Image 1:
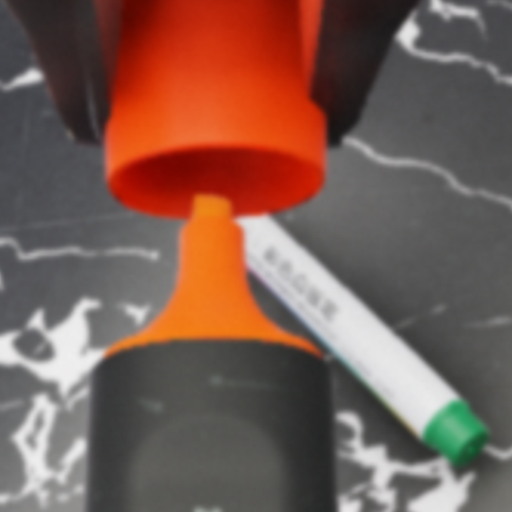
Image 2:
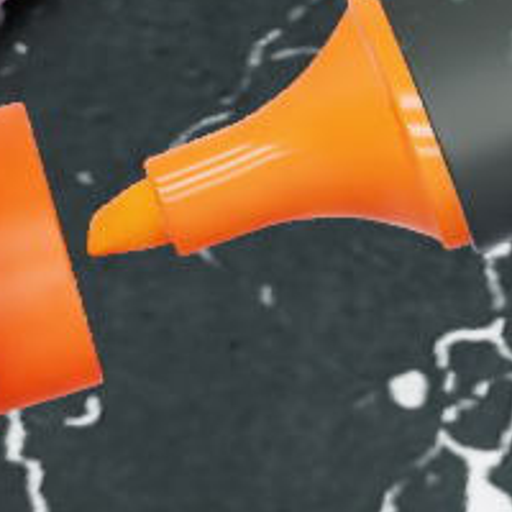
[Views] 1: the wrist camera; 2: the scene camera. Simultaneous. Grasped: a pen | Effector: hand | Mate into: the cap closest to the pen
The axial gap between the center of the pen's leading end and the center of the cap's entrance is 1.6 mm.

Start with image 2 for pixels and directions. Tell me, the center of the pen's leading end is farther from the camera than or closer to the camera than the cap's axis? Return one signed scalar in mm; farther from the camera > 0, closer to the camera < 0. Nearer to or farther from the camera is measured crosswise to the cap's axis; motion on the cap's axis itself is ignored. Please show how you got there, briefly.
Image 2: leading end at (84, 239), cap at (62, 240)
Image 1: leading end at (212, 194), cap at (216, 183)
Let g be the gap along the axis, d the offset away from image 2's camera, and s the offset downward in image 2
s ≈ 0.4 mm
In image 2 it looks 1.6 mm out along the axis: 1.0 g - 0.01 d = 1.6
In image 1 it looks -0.5 mm across the axis (right is positive): 0.79 d - 0.62 s = -0.5
Solving: g = 1.6 mm, d = -0.3 mm
Final answer: -0.3
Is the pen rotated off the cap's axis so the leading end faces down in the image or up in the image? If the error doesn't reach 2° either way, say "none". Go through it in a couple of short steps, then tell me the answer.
Leading end at (84, 239)
30 mm back along its center line: (454, 98)
If it were straight, that would be at (463, 134)
The difference has a component of 36.2 px up in the image
At about 13.16 px/mm, that's 36.2 / 13.16 = 2.8 mm
Its back end leans asin(2.8 / 30) = 5° that way, so its leading end points down in the image
Final answer: down
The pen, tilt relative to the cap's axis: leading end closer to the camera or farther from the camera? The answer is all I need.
farther
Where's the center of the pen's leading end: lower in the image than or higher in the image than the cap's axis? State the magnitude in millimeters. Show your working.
Leading end at (84, 239), cap at (62, 240)
Gap along the axis ≈ 1.6 mm
Pushed straight in, it lands at (63, 244)
Its miss has a component of 4.9 px down in the image
Scale that way ≈ 13.22 px/mm
Offset = 4.9 / 13.22 = 0.4 mm
Final answer: 0.4 mm lower
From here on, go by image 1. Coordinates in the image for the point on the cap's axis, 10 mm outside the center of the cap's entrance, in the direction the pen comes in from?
(216, 252)
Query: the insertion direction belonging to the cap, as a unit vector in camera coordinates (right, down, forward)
[0.01, -0.92, 0.38]
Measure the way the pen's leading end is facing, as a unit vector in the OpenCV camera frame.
[0.02, -0.87, 0.49]
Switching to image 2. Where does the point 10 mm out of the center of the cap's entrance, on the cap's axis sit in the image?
(189, 204)
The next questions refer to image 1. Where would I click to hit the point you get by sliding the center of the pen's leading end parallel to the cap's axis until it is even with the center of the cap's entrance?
(212, 183)
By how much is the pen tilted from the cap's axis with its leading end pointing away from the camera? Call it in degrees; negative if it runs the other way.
7
